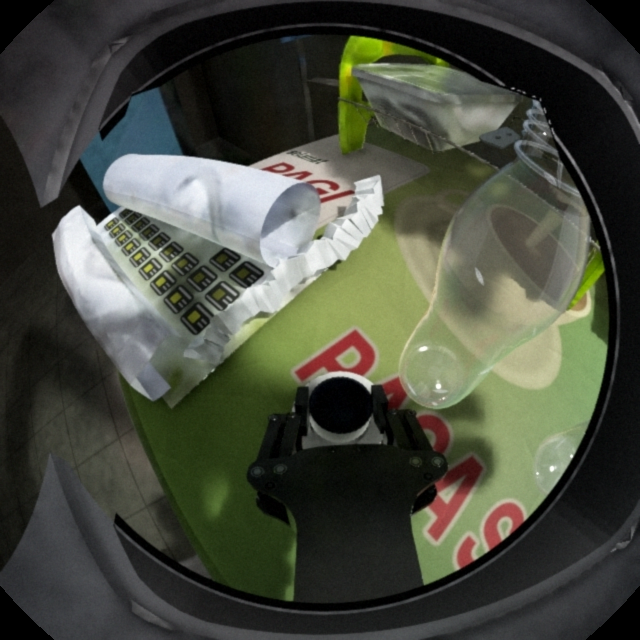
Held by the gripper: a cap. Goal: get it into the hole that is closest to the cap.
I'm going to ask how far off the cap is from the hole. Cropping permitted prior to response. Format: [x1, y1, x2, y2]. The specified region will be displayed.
[280, 350, 410, 480]
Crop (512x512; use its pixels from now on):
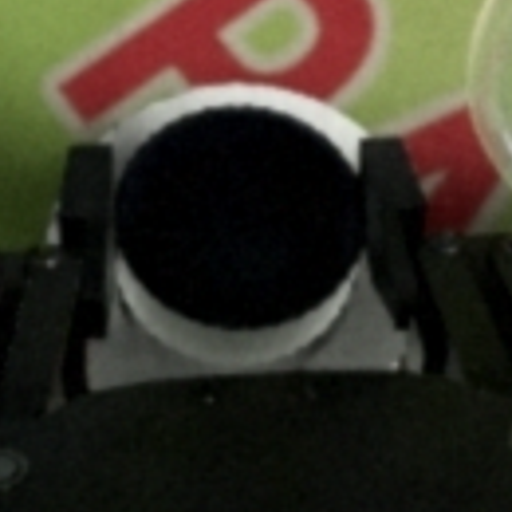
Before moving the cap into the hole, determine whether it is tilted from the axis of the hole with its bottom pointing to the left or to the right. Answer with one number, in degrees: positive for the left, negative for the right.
3
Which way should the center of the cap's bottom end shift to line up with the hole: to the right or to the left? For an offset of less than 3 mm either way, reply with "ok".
ok
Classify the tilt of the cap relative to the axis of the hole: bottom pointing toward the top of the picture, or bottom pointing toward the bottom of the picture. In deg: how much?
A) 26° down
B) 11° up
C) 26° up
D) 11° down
D
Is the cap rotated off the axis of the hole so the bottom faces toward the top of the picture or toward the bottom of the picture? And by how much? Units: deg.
down, 11°
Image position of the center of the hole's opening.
(235, 261)
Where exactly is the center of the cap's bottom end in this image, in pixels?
(234, 258)
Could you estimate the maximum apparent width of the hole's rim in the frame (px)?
249 px
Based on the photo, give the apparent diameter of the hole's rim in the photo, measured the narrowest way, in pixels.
237 px
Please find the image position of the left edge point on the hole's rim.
(110, 263)
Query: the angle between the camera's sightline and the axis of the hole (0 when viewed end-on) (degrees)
12°
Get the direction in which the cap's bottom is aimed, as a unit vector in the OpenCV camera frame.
[0.01, 0.68, 0.74]
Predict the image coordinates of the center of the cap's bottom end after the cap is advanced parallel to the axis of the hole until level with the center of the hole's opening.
(234, 265)
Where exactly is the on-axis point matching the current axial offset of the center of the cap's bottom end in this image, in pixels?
(235, 253)
